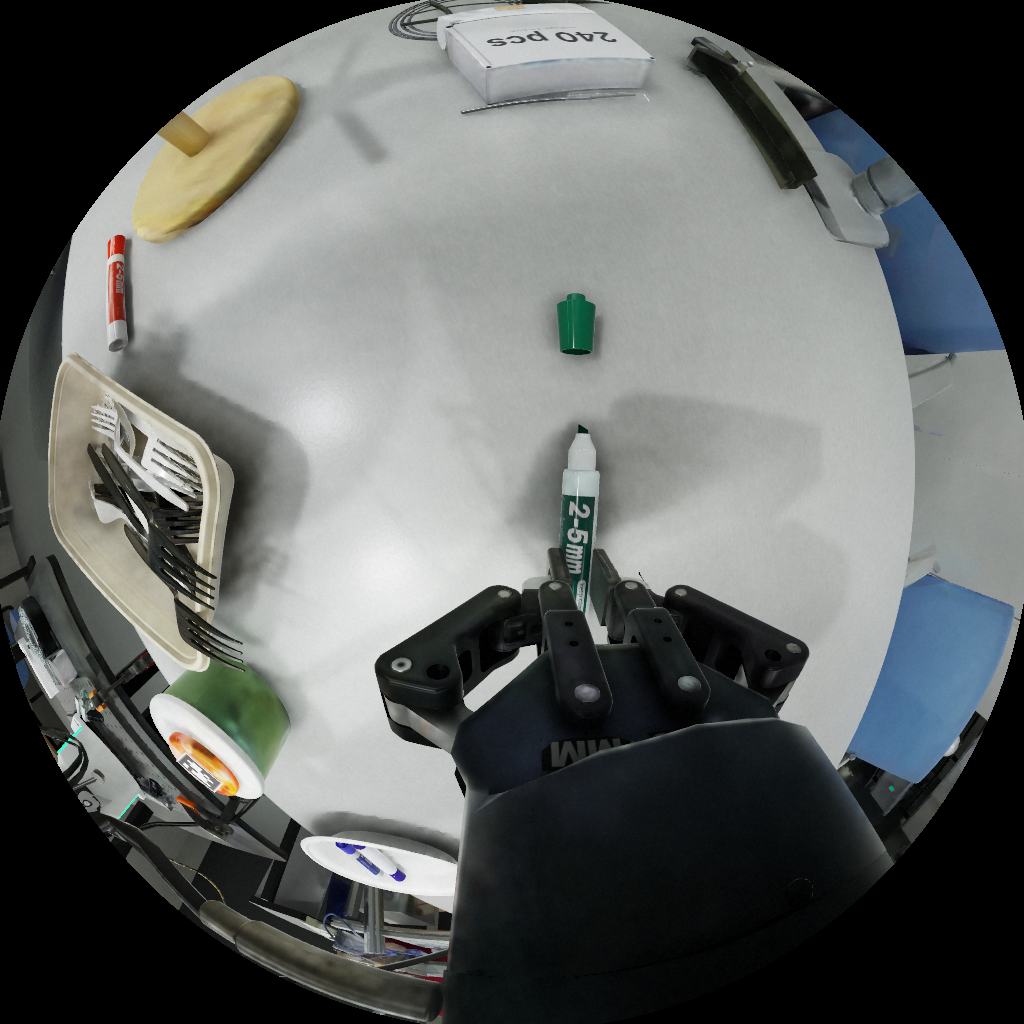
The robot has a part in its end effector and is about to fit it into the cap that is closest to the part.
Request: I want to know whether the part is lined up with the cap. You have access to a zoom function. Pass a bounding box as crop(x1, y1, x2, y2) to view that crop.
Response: crop(500, 330, 670, 500)
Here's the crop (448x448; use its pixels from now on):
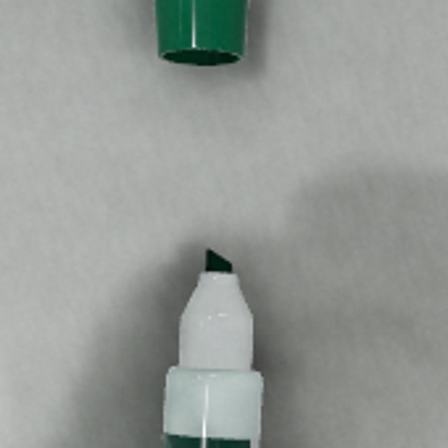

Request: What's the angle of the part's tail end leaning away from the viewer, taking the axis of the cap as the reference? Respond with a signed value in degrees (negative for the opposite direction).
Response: -7.0

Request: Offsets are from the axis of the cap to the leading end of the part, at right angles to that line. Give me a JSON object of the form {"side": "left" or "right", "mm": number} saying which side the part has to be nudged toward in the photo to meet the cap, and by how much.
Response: {"side": "left", "mm": 2.9}

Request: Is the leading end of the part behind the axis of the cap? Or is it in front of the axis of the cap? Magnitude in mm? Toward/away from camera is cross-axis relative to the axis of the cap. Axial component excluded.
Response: Unclear from this view: probably between 2.0 mm in front and 9.0 mm behind. I'd look again from closer, or from another side.
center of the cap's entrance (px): (201, 57)
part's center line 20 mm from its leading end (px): (210, 359)
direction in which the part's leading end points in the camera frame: [0.04, -0.99, -0.13]

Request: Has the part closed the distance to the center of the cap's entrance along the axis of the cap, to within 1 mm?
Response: no
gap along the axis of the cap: 34.1 mm
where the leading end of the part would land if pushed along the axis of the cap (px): (217, 62)
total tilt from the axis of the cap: 7.0°
